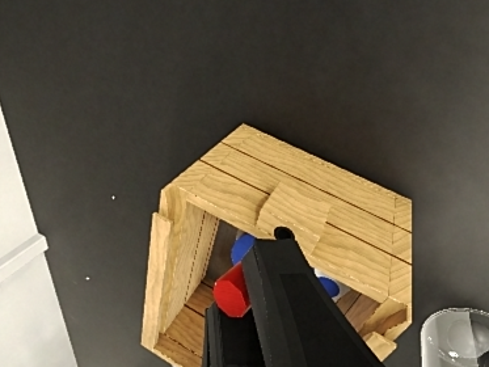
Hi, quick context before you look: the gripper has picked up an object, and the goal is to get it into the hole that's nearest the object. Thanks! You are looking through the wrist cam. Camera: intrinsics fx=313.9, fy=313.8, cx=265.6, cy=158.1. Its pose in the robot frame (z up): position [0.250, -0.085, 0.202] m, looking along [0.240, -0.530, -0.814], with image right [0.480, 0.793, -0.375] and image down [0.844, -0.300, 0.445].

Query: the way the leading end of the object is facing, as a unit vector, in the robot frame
[0.26, 0.06, -0.96]

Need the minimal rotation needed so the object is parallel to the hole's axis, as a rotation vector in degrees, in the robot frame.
[-3, 15, 0]

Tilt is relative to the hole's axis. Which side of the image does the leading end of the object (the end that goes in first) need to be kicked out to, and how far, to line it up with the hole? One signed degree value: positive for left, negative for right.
13.4°

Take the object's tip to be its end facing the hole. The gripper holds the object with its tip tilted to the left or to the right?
The tip is tilted to the right.

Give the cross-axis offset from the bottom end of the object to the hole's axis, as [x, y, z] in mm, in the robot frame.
[-2.6, -2.4, 0.0]

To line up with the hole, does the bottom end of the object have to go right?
no

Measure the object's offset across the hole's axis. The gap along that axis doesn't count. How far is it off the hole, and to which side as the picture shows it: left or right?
4 mm to the right

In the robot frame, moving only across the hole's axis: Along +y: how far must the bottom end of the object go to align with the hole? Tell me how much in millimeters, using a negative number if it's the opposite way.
-2

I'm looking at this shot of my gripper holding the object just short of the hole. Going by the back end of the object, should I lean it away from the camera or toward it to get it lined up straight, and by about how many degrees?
Away from the camera, 7.6°

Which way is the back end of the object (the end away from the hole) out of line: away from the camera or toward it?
Toward it
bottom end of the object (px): [289, 241]
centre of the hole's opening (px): [284, 235]
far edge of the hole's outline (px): [281, 240]
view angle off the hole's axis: 45.2°
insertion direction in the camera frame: [0.37, -0.44, 0.81]
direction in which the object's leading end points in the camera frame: [0.53, -0.23, 0.82]
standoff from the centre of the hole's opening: 2 mm
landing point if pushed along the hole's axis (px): [290, 238]
